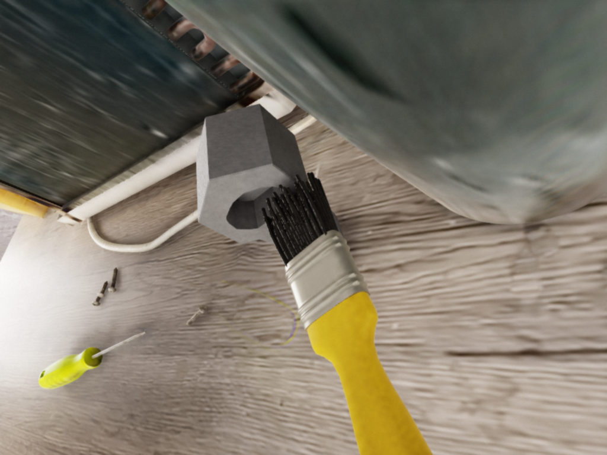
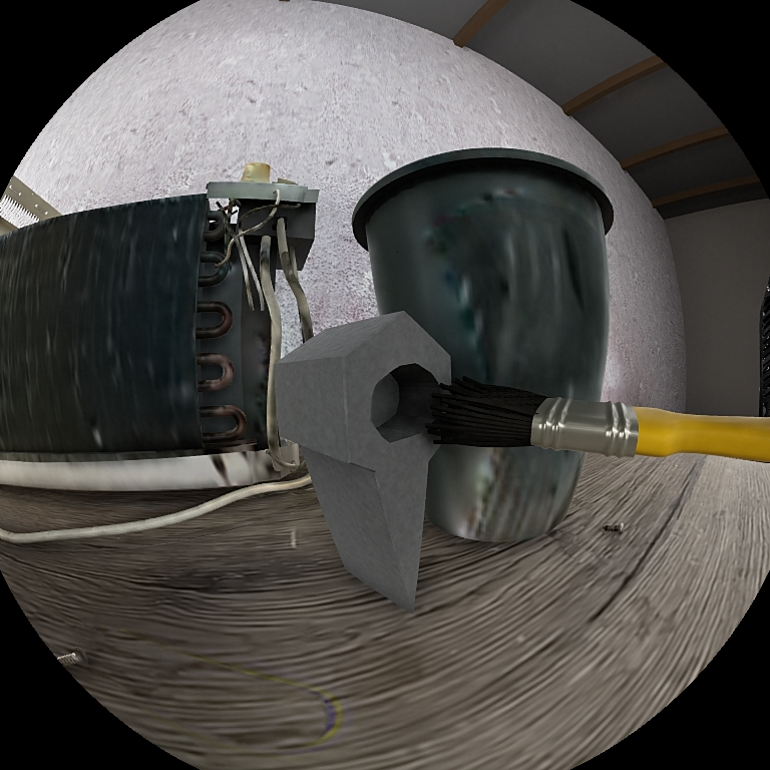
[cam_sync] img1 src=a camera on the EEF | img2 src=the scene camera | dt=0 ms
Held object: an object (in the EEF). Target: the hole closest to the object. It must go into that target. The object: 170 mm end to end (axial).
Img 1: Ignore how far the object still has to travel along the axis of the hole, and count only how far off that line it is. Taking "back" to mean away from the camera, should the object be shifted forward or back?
back
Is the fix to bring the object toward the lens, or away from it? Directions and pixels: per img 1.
Away from the lens, 5.5 mm.
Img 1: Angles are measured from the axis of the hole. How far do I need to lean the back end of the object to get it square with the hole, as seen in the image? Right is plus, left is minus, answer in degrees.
-6°
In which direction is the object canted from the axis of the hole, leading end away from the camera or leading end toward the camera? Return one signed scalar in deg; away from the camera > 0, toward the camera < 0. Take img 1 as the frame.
+1
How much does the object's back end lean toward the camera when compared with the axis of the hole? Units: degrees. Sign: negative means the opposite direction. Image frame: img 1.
+1
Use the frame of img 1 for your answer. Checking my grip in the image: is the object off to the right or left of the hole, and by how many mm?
Right, 15.5 mm
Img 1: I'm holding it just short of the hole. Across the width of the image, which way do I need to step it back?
To the left.
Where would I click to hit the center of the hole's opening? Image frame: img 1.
[255, 208]
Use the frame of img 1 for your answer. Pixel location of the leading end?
[289, 195]
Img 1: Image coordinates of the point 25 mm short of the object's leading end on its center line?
[307, 240]
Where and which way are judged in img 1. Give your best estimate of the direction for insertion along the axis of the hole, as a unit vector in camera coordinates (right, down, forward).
[-0.20, -0.76, 0.62]
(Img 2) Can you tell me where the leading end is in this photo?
[445, 408]
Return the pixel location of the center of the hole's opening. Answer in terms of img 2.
[409, 400]
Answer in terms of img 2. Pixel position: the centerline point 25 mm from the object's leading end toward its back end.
[521, 416]
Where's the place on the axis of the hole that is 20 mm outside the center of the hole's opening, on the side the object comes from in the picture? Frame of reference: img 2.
[471, 404]
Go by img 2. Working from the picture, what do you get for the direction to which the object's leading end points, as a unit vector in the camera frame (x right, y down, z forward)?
[-0.76, -0.06, 0.65]
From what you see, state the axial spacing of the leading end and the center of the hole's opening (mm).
1.4
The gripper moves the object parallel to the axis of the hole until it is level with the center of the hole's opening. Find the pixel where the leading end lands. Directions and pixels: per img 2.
[442, 407]
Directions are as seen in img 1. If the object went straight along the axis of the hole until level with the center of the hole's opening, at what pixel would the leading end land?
[288, 193]
